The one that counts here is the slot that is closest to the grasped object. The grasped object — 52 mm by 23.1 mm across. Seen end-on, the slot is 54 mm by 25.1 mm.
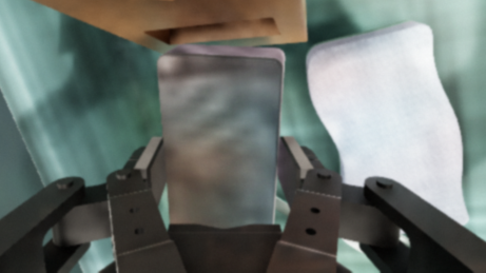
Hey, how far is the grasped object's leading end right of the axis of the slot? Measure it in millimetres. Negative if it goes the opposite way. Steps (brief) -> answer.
Leading end at x=222, y=51, slot at x=213, y=33
Gap along the axis ≈ 7.3 mm
Pushed straight in, it lands at x=222, y=34
Its miss has a component of 9.1 px right
Scale that way ≈ 2.34 px/mm
Offset = 9.1 / 2.34 = 3.9 mm
Answer: 3.9

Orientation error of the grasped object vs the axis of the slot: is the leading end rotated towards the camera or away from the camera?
towards

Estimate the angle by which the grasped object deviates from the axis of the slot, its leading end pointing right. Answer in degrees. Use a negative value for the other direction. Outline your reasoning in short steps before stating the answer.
Leading end at x=222, y=51
50 mm back along its center line: x=222, y=152
If it were straight, that would be at x=223, y=170
The difference has a component of 0.0 px left
At about 2.24 px/mm, that's 0.0 / 2.24 = 0.0 mm
Its back end leans asin(0.0 / 50) = 0° that way
Answer: 0

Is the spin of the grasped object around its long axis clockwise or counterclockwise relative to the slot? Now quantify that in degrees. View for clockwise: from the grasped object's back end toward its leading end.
3° clockwise

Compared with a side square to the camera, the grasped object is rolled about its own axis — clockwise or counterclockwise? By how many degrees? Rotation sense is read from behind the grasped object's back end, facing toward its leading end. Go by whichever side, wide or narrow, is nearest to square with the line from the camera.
13° counterclockwise
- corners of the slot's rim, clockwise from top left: x=141, y=31, x=272, y=17, x=281, y=34, x=169, y=45
